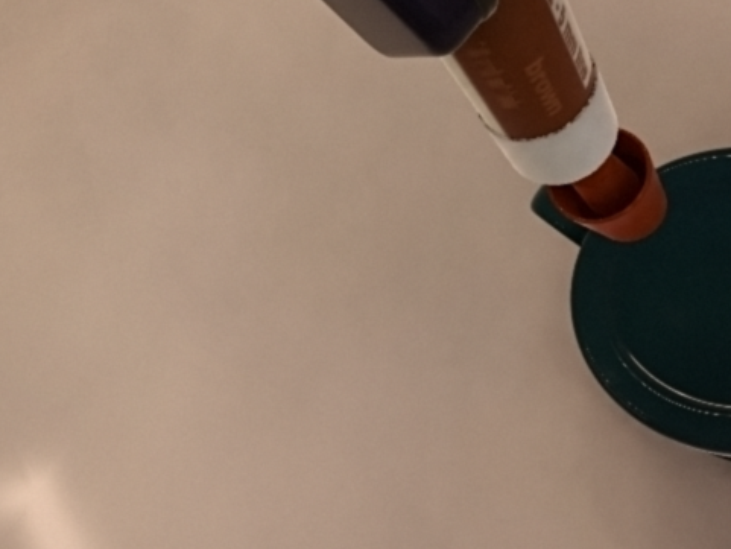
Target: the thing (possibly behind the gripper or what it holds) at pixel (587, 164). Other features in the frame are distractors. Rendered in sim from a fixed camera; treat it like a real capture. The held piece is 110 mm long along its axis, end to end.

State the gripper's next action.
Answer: Tilt the held piece's upper end 5.4° left and 5.6° down in the image, pivoting on its lower end. Then slide it straight on.
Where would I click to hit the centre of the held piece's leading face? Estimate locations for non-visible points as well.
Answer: [561, 138]
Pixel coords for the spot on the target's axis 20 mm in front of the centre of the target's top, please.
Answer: [549, 124]
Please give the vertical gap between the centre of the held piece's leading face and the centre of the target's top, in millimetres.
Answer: 13 mm
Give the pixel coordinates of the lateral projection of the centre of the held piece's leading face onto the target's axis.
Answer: [563, 138]
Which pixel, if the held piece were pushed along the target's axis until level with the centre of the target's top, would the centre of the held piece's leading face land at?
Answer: [586, 164]
